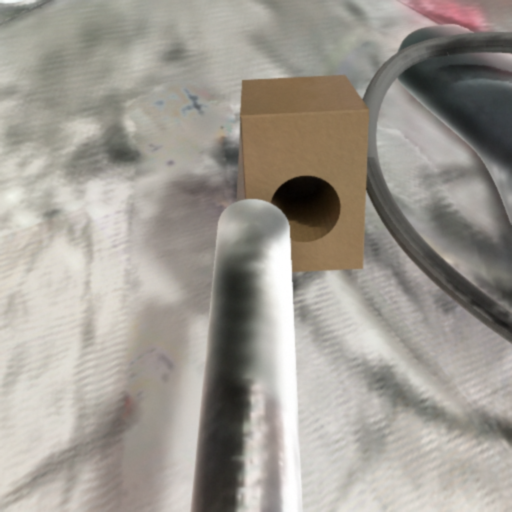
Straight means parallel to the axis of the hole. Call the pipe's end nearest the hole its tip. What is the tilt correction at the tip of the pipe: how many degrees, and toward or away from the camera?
13° away from the camera
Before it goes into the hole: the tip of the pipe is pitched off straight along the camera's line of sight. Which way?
Toward the lens
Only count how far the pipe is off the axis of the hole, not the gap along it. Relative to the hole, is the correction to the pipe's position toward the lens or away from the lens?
Away from the lens
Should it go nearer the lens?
No
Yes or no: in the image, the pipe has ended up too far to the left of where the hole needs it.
Yes
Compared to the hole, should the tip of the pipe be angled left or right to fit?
Left.
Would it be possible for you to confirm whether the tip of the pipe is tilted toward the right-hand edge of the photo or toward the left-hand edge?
It is tilted toward the right-hand edge.
